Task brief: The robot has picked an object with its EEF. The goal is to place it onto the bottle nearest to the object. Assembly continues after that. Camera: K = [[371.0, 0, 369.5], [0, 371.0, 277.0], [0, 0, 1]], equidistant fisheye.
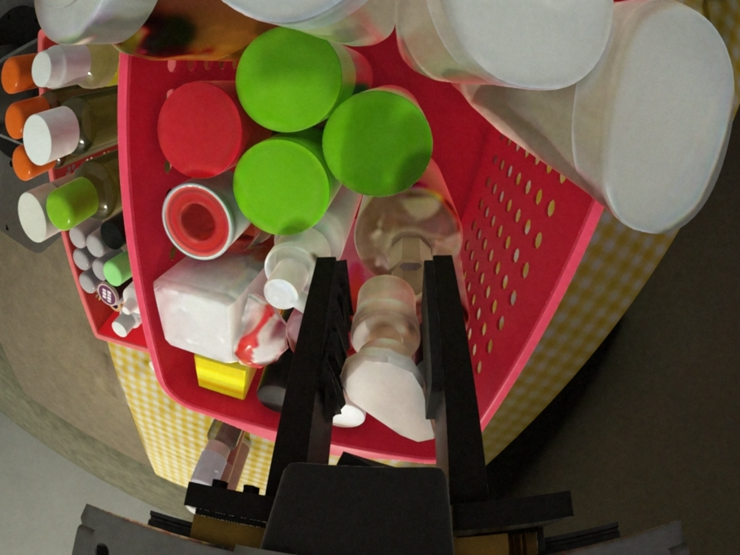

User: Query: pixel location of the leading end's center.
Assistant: (386, 299)
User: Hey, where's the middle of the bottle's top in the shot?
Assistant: (410, 279)
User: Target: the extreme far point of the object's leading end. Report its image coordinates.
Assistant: (385, 322)
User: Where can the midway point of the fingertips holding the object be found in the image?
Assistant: (385, 286)
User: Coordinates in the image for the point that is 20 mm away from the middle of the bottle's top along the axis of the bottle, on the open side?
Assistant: (410, 307)
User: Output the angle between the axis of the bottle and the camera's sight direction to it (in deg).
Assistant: 31 deg
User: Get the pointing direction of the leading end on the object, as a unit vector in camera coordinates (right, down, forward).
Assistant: [0.08, -0.51, 0.86]
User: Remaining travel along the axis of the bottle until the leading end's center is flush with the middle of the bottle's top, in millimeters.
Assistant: 8 mm
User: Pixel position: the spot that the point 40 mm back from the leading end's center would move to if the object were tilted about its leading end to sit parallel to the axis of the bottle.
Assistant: (379, 368)
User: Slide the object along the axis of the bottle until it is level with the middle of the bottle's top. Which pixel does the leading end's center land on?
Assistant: (387, 289)
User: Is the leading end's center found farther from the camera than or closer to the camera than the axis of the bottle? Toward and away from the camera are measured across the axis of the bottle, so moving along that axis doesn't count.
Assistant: farther
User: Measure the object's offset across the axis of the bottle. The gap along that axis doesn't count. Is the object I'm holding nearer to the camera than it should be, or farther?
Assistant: It's farther than it should be.
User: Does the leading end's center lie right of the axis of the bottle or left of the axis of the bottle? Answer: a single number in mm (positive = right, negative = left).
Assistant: -10
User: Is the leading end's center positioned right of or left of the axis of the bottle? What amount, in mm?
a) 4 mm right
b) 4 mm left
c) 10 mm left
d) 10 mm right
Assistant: c
